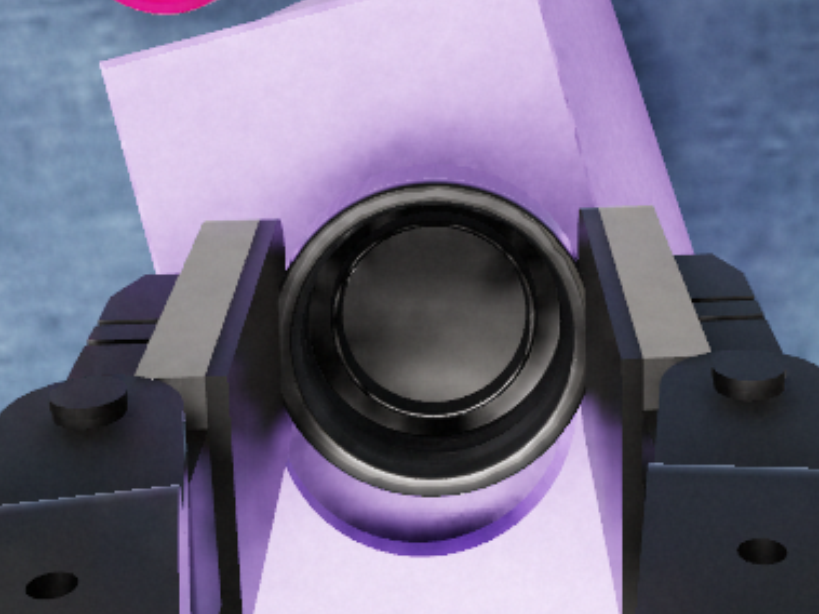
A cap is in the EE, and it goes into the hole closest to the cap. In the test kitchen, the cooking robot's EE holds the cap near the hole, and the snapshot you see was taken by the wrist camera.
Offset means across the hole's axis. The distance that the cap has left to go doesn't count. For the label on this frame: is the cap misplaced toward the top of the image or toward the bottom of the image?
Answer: Top

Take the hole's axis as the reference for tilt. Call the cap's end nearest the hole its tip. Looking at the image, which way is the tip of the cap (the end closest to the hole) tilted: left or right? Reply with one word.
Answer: right

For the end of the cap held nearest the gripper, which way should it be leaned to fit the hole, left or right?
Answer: right

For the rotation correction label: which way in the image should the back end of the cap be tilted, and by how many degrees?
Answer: Right, 3.9°

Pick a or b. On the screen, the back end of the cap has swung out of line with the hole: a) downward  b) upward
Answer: a

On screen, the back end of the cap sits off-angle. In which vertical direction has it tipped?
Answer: Down

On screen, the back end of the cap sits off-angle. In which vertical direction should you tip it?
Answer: Up
